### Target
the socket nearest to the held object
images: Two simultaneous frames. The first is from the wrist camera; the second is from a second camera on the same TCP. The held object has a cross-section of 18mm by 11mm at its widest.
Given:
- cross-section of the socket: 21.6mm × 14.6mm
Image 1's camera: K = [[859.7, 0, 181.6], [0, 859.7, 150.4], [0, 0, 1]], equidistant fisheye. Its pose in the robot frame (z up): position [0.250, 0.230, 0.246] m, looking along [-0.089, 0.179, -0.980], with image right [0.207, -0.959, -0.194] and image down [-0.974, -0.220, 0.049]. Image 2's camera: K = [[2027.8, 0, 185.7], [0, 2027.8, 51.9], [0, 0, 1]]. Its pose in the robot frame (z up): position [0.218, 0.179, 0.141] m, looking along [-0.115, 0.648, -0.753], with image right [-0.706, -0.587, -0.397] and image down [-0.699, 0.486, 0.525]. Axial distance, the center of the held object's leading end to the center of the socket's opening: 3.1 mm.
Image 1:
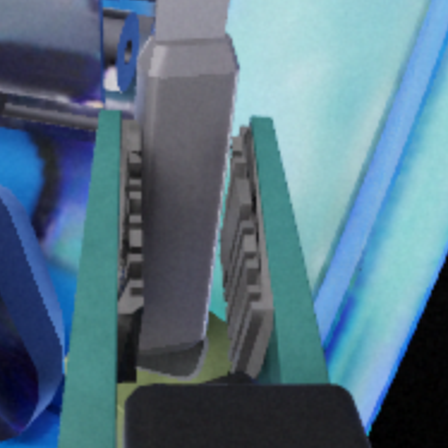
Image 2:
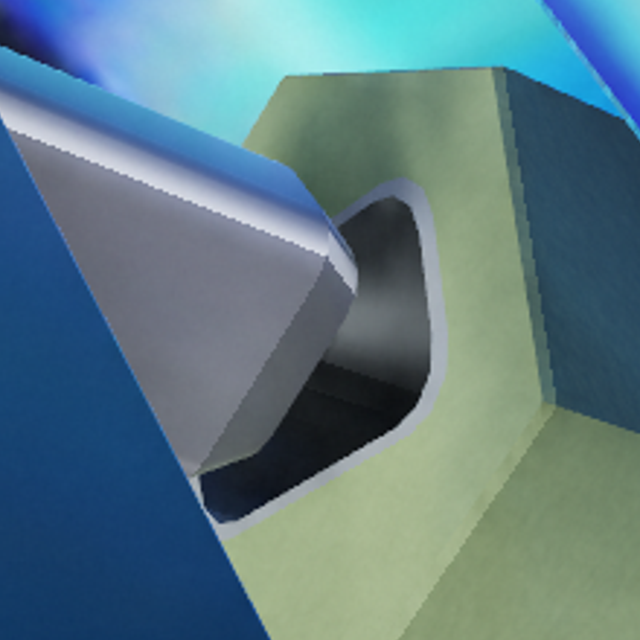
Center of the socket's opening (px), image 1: (155, 346)
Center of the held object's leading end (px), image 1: (162, 340)
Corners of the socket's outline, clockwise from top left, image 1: (120, 313), (207, 335), (192, 380), (100, 356)
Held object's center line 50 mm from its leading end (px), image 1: (180, 159)
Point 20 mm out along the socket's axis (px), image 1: (160, 285)
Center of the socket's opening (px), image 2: (304, 362)
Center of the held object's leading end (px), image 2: (283, 341)
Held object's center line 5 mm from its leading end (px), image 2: (213, 315)
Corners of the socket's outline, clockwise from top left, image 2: (192, 328), (412, 174), (439, 402), (201, 542)
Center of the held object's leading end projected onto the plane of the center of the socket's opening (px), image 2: (324, 355)
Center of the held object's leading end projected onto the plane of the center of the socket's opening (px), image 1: (162, 349)

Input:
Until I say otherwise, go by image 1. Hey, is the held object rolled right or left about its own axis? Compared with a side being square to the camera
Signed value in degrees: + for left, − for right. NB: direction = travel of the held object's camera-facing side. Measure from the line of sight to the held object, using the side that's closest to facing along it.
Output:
-20

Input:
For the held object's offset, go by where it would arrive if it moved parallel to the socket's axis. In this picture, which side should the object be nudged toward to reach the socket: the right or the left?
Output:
It should be nudged toward the left.

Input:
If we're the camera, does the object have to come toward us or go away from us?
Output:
away from us

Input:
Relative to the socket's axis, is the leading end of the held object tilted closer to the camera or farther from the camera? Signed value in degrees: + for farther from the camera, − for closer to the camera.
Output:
-3

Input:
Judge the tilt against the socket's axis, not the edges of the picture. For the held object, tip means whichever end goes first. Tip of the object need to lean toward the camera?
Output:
No

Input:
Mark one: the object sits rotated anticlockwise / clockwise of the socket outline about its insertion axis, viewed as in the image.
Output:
anticlockwise

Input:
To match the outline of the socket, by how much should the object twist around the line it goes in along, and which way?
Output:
Clockwise, 32°.

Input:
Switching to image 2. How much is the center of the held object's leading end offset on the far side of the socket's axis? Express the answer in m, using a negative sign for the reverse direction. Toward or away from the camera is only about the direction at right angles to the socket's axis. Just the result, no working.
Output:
-0.0017

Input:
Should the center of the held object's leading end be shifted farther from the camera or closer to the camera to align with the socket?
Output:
Farther
